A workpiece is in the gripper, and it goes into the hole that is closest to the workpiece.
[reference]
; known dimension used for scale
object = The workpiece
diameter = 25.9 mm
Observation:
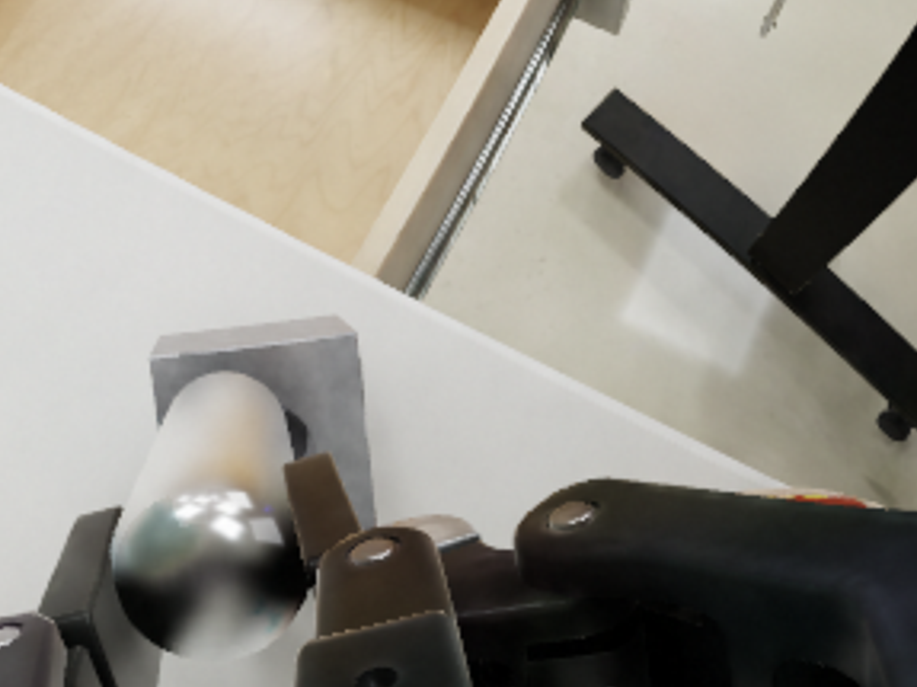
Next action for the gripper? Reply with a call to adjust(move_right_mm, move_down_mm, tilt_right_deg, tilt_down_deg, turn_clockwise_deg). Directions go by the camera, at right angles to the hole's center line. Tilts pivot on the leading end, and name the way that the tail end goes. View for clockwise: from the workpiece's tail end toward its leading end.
adjust(6.3, 8.9, 2, 1, 0)
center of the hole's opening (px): (254, 462)
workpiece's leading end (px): (226, 429)
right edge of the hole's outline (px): (318, 461)
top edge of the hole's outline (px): (254, 400)
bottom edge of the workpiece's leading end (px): (226, 486)
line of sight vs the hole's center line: 15°
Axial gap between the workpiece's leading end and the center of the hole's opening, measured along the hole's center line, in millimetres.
Can't tell exactly at this size: probably 0 to 11 mm. A closer look would settle it.
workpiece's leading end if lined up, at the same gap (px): (255, 468)
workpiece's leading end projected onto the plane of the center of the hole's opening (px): (226, 423)
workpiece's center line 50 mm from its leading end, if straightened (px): (227, 499)
